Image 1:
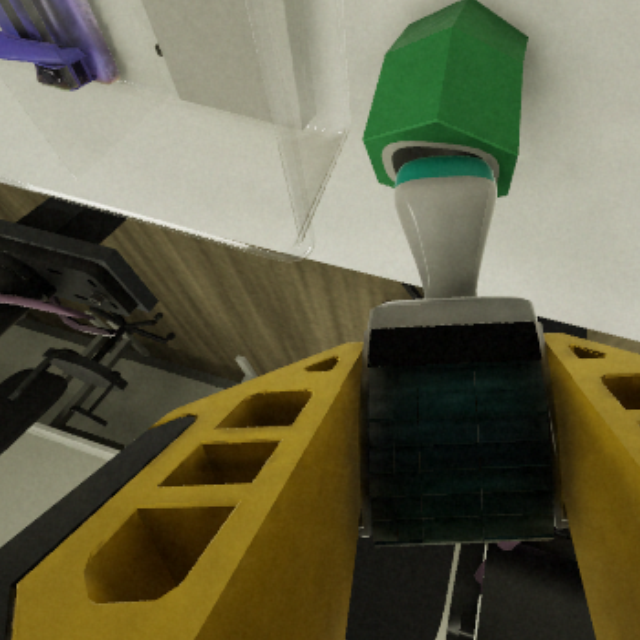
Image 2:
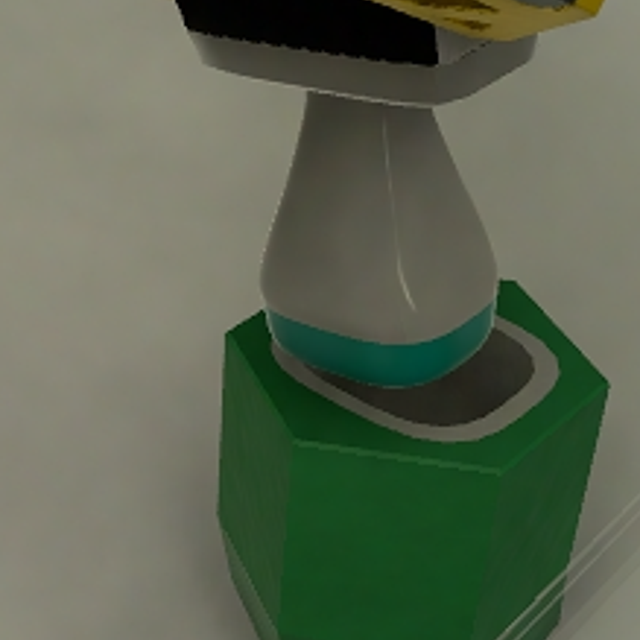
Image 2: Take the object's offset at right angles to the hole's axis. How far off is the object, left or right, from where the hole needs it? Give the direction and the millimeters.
4 mm left
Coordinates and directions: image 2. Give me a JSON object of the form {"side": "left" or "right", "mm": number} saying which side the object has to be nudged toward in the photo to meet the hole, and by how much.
{"side": "right", "mm": 4}
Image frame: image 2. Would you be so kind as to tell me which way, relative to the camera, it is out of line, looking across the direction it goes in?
Toward the camera
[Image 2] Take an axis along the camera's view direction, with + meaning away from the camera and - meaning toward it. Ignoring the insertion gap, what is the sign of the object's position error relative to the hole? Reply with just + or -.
-
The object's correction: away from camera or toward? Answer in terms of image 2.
Away from the camera.
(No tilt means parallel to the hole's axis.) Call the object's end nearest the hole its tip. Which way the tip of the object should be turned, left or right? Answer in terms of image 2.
It should be turned to the left.
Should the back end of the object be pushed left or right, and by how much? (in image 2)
Right, 9°
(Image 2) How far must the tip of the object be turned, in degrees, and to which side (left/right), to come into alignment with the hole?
9 degrees, left
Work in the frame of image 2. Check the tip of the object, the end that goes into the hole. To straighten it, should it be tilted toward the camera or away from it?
Away from it
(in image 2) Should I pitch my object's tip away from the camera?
Yes.
